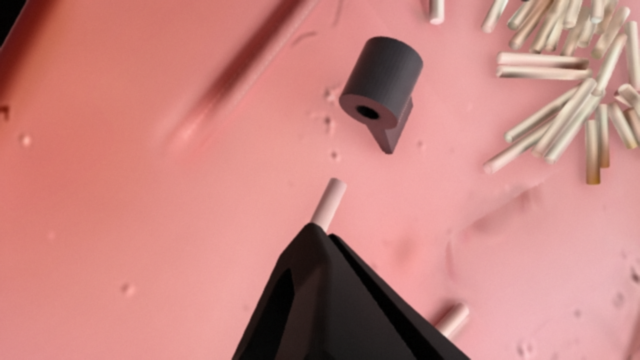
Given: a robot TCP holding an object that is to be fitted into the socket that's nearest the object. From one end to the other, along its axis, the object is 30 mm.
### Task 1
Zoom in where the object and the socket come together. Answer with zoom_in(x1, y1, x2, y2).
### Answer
zoom_in(210, 30, 460, 280)
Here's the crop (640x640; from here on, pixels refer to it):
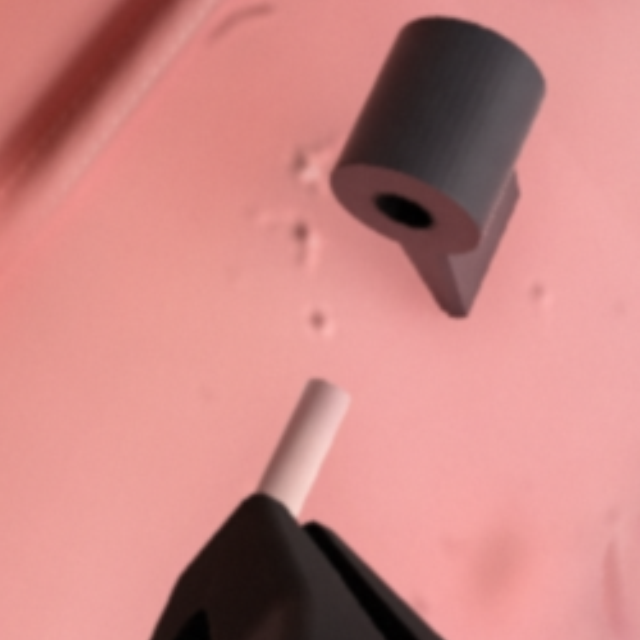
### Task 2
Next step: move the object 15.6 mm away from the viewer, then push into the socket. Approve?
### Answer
Not yet. Tilt the object's back end 4 degrees toward the viewer, pivoting on its leading end. Then make that move, and slide it straight in.
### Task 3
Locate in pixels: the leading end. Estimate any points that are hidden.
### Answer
(330, 386)
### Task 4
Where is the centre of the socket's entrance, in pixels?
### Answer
(404, 211)
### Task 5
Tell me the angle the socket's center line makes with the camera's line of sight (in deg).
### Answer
66 degrees
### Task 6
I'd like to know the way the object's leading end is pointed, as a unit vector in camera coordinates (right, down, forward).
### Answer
[0.42, -0.89, 0.18]
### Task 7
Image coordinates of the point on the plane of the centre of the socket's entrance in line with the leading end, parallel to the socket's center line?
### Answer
(433, 162)
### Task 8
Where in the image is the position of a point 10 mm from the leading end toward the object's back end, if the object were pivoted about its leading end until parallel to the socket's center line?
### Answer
(291, 471)
